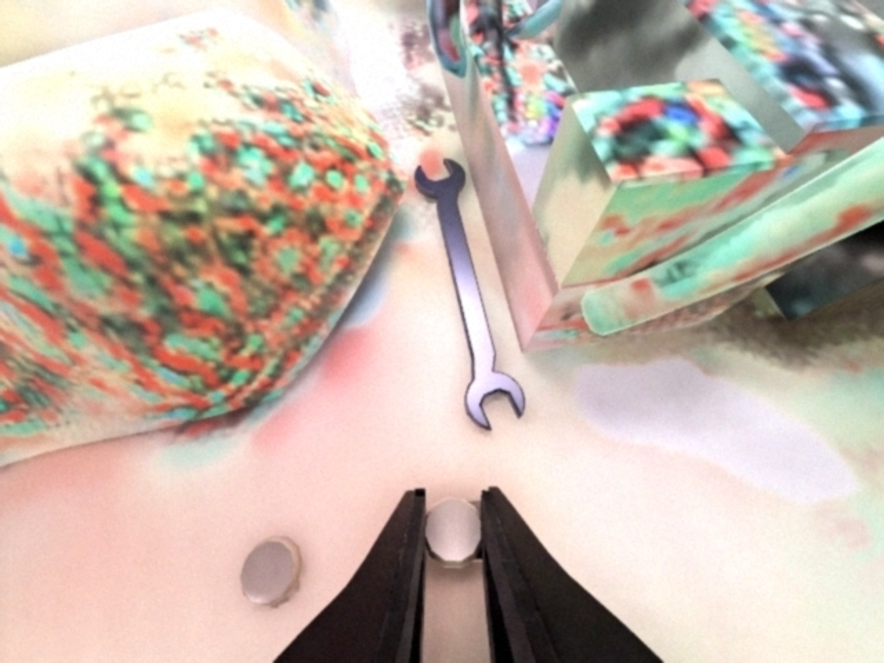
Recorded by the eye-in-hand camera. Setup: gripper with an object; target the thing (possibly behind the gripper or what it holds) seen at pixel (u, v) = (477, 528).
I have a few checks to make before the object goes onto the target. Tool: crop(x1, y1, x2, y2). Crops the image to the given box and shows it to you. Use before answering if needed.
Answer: crop(330, 410, 530, 610)
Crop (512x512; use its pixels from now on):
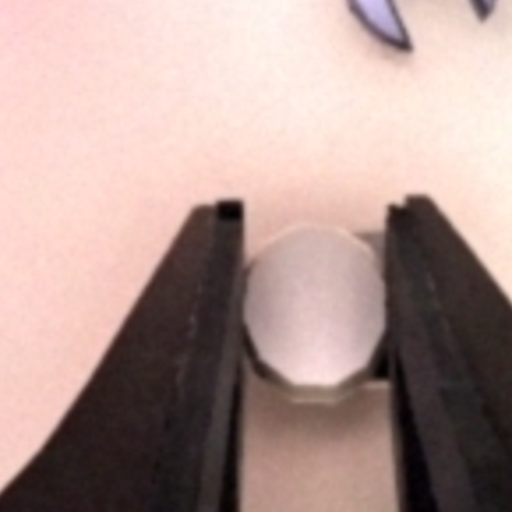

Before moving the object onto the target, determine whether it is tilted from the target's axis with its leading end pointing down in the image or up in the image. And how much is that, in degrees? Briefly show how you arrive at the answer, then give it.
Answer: Leading end at [314, 315]
10 mm back along its center line: [315, 283]
If it were straight, that would be at [317, 329]
The difference has a component of 45.8 px up in the image
At about 12.04 px/mm, that's 45.8 / 12.04 = 3.8 mm
Its rear end leans asin(3.8 / 10) = 22° that way, so its leading end points down in the image
Answer: 22° down

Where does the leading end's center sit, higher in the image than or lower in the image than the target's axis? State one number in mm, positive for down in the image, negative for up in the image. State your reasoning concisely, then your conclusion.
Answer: Leading end at [314, 315], target at [375, 303]
Gap along the axis ≈ 4.9 mm
Pushed straight on, it lands at [313, 309]
Its miss has a component of 6.5 px down in the image
Scale that way ≈ 10.44 px/mm
Offset = 6.5 / 10.44 = 0.6 mm
Answer: 0.6

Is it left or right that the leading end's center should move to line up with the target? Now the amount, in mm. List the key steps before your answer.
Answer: Leading end at [314, 315], target at [375, 303]
Gap along the axis ≈ 4.9 mm
Pushed straight on, it lands at [313, 309]
Its miss has a component of 62.4 px left
Scale that way ≈ 9.0 px/mm
Offset = 62.4 / 9.0 = 6.9 mm
Answer: 6.9 mm right

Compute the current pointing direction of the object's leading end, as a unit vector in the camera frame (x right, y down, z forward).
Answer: [0.01, 0.73, 0.68]

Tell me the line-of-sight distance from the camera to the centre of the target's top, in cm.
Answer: 11.0 cm
